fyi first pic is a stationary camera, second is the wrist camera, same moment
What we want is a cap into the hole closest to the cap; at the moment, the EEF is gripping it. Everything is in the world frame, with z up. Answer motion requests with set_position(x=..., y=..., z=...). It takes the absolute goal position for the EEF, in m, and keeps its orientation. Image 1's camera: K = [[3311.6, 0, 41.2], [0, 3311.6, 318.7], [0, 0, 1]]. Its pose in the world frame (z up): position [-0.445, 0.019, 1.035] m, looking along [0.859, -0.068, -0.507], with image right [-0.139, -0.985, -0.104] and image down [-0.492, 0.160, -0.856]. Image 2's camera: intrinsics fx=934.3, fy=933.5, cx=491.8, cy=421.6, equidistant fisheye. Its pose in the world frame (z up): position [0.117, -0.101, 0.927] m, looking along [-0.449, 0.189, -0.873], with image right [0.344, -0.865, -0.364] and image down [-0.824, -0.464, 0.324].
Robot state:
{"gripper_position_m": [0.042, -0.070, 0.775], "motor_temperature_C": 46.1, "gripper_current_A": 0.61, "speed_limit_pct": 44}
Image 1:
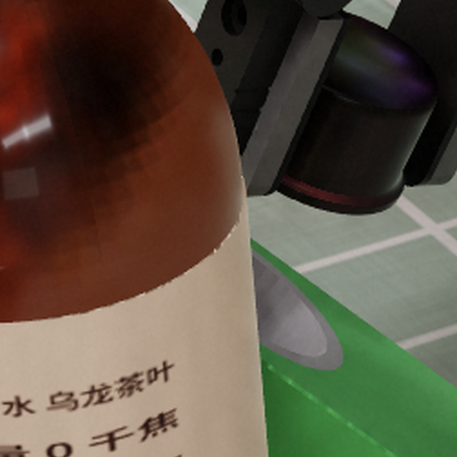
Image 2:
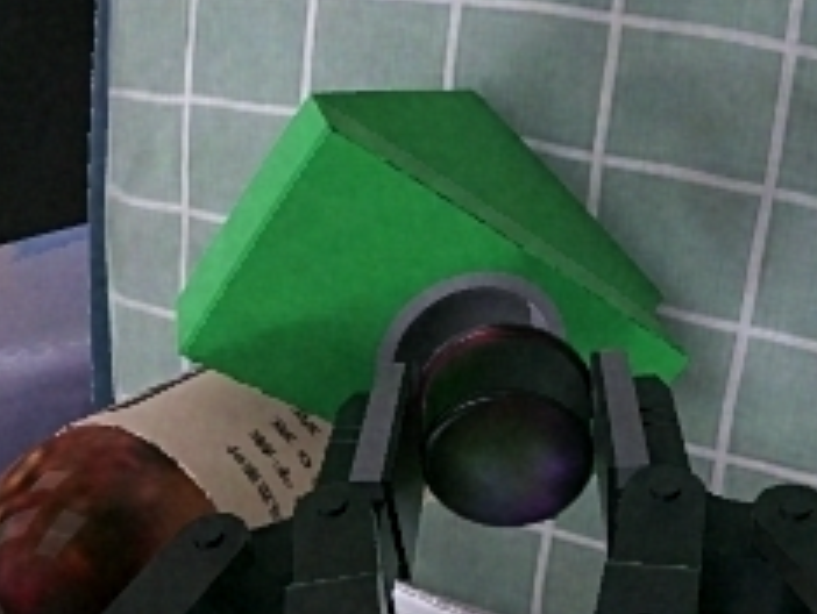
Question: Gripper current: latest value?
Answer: 0.61 A
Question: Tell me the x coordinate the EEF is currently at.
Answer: 0.042 m
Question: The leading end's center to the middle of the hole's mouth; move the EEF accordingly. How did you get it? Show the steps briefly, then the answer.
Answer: Now at [0.042, -0.070, 0.775]
Move by [-0.006, 0.014, -0.020]
x: 0.042 - 0.006 = 0.036
y: -0.070 + 0.014 = -0.056
z: 0.775 - 0.020 = 0.755
So: set_position(x=0.036, y=-0.056, z=0.755)
